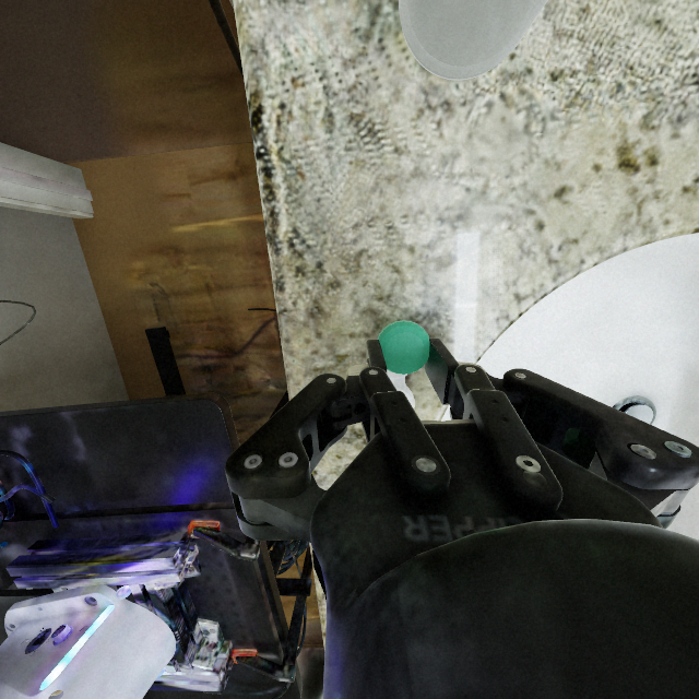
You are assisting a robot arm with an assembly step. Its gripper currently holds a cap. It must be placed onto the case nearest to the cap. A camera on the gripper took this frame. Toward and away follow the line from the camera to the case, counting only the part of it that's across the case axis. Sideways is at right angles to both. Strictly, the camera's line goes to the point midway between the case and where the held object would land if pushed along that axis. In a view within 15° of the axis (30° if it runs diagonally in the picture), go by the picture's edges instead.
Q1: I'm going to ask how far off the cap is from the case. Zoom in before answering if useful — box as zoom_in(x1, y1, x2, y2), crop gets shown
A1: zoom_in(340, 290, 470, 420)
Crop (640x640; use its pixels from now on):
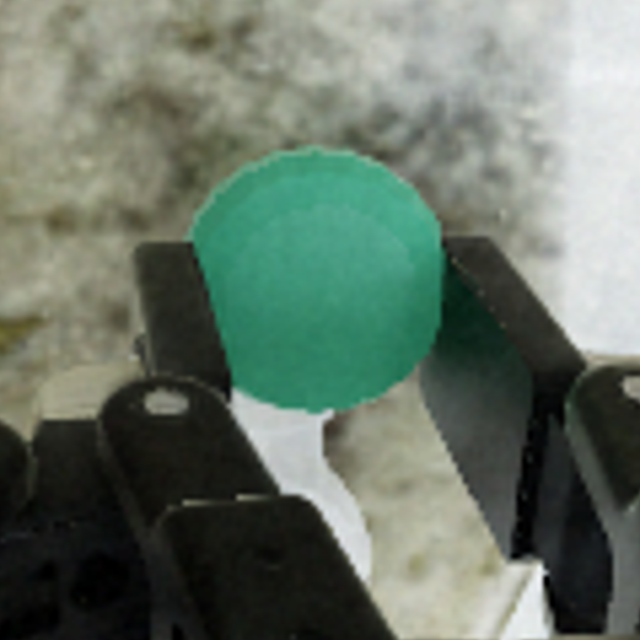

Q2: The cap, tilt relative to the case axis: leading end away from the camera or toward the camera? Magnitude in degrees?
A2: 1° away

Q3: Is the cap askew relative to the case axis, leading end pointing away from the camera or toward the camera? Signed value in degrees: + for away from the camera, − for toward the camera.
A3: 1

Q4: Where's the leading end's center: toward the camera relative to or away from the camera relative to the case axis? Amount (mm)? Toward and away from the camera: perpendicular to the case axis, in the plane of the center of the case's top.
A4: 9.3 mm toward

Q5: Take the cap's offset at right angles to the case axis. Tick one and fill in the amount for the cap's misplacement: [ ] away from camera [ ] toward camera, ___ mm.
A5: Toward camera, 9.3 mm

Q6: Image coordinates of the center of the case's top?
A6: (265, 342)

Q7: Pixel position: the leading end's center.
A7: (308, 275)

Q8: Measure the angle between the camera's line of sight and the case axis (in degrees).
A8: 19

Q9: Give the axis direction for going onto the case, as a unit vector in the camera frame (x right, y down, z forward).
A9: [0.06, -0.28, 0.96]

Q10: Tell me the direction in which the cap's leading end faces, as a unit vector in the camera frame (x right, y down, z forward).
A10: [0.05, -0.27, 0.96]

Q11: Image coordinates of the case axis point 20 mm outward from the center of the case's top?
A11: (281, 397)

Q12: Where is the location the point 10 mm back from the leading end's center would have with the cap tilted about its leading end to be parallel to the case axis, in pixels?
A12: (319, 299)

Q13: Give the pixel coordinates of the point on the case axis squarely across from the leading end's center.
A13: (271, 363)

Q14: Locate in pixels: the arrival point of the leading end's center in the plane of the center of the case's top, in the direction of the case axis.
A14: (301, 257)
